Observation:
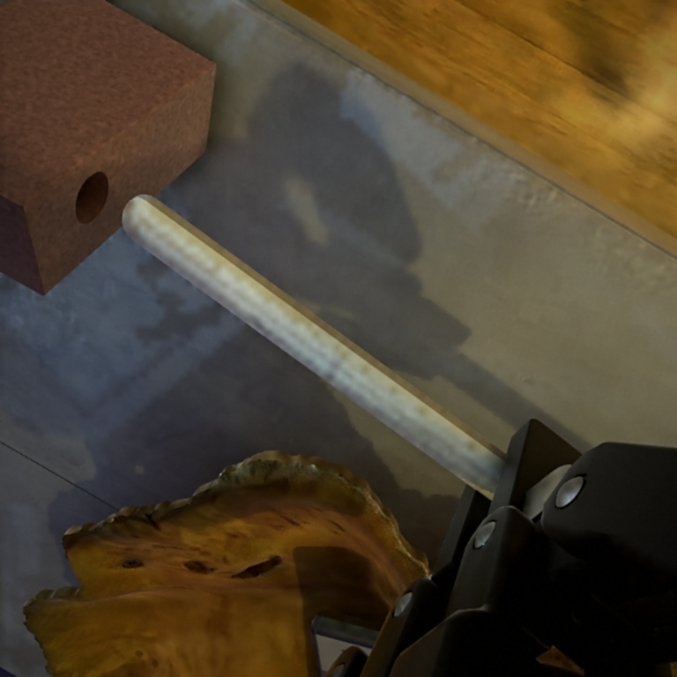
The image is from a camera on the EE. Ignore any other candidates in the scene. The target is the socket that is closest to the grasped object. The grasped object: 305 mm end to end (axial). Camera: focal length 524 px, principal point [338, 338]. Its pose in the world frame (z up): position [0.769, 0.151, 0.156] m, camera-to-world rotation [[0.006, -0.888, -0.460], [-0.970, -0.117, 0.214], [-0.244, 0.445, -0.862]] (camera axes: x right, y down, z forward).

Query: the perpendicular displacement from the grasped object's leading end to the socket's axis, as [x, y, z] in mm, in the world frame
[-4.2, 2.0, -4.0]
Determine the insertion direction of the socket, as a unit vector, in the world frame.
[0.44, 0.90, 0.00]
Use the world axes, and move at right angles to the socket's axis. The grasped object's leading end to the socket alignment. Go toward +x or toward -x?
-x
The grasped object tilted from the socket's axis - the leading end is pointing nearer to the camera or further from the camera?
Further
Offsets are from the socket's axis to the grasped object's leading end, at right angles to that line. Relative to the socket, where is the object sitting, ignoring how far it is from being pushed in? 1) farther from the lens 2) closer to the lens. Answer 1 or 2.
2
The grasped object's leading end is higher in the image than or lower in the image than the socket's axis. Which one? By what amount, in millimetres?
2.0 mm higher
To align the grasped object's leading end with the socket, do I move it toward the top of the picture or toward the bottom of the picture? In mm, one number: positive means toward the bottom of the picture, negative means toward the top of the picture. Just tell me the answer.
2.0
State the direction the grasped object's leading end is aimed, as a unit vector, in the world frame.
[0.50, 0.86, -0.07]
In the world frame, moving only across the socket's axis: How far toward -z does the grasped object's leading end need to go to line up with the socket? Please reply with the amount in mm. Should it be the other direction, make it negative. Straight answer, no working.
4.0
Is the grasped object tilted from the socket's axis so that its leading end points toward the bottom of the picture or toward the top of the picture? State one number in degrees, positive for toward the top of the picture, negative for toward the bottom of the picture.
5.6
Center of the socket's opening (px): [92, 198]
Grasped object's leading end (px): [129, 209]
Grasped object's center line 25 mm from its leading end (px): [224, 276]
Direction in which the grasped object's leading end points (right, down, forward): [-0.82, -0.58, 0.02]
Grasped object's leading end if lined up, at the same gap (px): [135, 222]
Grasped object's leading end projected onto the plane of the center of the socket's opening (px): [84, 183]
